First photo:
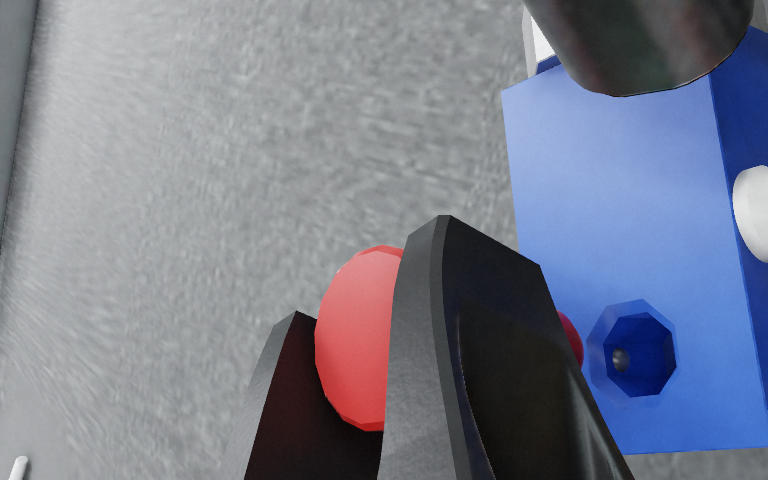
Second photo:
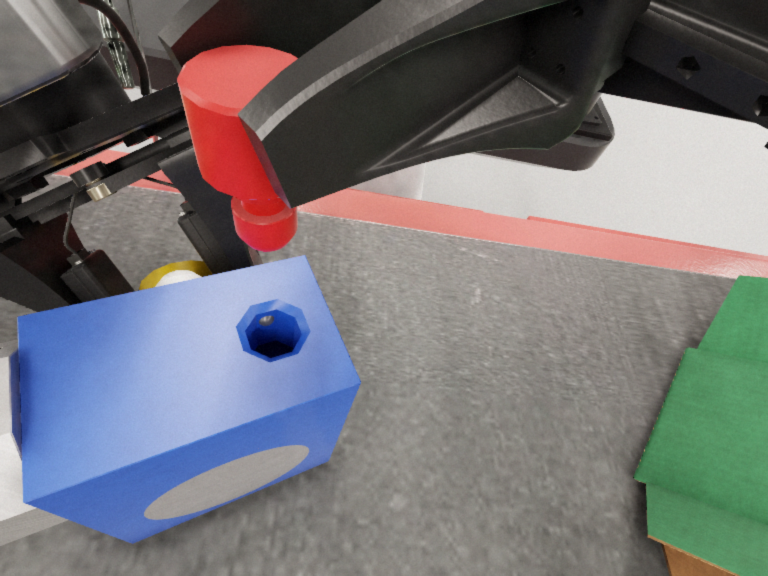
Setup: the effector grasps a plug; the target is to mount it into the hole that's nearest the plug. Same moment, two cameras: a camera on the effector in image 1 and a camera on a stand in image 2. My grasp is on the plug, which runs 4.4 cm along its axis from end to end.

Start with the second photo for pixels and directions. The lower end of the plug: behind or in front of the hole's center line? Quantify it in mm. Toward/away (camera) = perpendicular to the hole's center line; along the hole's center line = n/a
Behind, 9.4 mm
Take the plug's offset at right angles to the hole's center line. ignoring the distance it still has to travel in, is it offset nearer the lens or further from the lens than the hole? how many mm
further from the lens, 9.4 mm
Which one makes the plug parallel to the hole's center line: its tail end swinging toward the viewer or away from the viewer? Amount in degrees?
Toward, 3 degrees
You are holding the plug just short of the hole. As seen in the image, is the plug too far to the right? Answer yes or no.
No
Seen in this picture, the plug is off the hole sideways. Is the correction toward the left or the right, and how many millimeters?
Toward the right, 1.6 mm
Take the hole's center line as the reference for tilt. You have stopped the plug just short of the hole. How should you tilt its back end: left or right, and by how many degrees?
Right, 4°
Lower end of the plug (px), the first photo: x=555, y=354
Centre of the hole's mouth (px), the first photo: x=631, y=354
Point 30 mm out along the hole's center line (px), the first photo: x=534, y=354
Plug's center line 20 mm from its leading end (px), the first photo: x=479, y=347
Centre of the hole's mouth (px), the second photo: x=273, y=329
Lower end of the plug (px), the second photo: x=268, y=235
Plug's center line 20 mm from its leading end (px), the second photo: x=261, y=175
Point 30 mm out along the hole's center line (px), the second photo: x=274, y=275
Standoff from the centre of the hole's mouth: 35.6 mm
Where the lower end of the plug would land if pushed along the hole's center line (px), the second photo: x=268, y=304
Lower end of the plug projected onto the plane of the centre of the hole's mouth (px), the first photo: x=672, y=354
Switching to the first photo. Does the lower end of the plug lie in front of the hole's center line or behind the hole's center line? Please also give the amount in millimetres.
In front, 9.5 mm
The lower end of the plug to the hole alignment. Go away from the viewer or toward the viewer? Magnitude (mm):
Away, 9.5 mm
